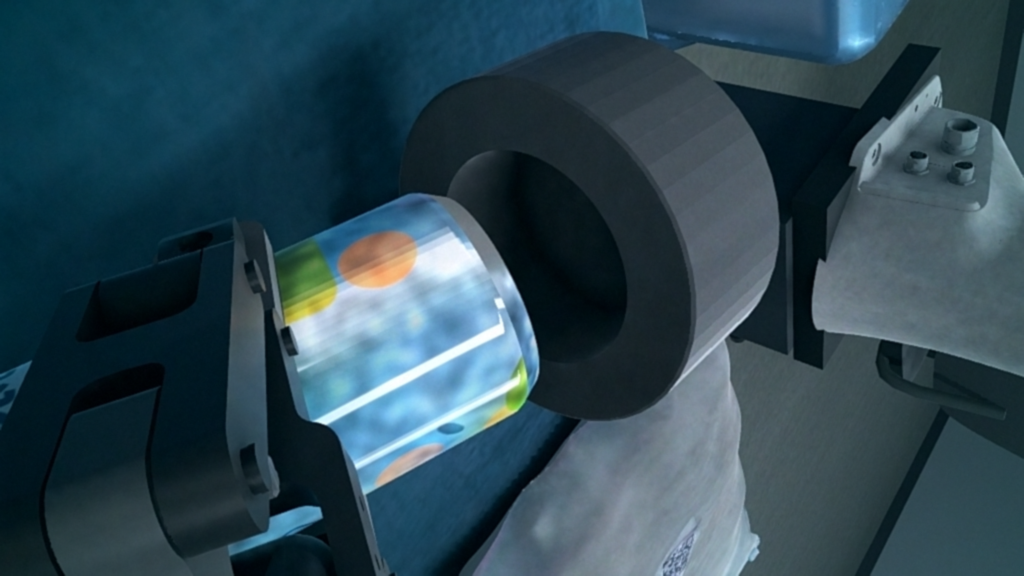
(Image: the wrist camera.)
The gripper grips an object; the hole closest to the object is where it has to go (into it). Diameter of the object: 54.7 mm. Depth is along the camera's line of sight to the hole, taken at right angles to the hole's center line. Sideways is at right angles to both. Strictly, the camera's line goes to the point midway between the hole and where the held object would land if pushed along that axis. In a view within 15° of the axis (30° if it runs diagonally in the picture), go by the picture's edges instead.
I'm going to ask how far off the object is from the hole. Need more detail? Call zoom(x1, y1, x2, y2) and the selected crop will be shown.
zoom(180, 0, 750, 570)
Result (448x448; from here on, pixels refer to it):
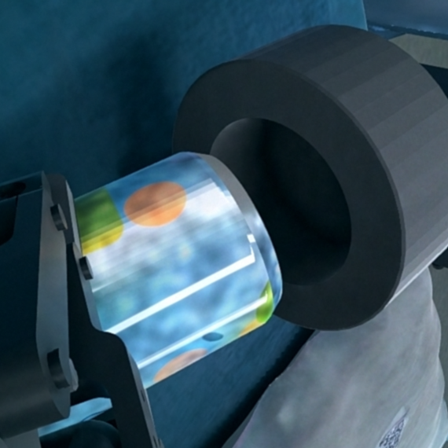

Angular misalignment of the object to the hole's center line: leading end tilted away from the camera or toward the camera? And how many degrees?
22° toward

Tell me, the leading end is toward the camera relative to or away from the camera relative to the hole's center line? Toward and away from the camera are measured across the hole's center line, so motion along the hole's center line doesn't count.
toward

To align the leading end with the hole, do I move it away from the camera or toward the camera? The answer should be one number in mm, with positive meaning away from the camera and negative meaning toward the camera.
7.9
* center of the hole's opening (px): (274, 205)
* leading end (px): (239, 229)
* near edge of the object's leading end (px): (259, 211)
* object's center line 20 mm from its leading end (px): (178, 259)
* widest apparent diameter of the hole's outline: 184 px
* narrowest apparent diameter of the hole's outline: 121 px
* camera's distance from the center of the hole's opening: 22.3 cm
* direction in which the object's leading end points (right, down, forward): [0.85, -0.43, 0.30]
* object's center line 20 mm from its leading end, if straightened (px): (191, 261)
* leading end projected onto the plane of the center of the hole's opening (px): (288, 196)
